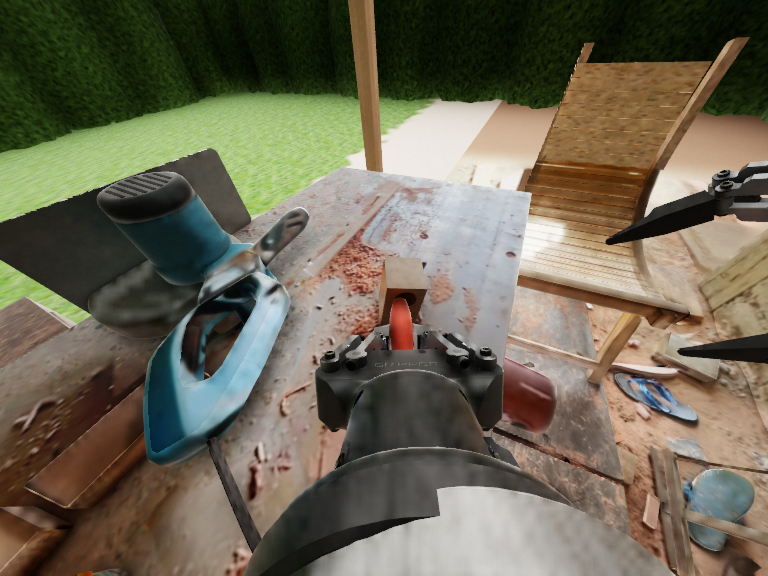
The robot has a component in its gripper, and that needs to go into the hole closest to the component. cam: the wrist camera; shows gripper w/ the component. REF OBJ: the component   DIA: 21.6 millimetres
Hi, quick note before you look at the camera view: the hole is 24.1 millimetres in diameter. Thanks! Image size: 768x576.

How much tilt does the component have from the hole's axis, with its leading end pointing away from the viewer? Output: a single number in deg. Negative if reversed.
-5

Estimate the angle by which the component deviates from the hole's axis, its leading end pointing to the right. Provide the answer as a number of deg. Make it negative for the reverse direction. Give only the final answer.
4
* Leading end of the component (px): [399, 301]
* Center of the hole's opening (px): [405, 299]
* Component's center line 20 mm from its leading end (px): [400, 318]
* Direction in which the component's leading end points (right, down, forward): [-0.01, -0.81, 0.58]
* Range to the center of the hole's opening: 24.6 cm
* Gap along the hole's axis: 0.0012 m
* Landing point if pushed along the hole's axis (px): [399, 300]
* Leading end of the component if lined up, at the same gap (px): [405, 300]
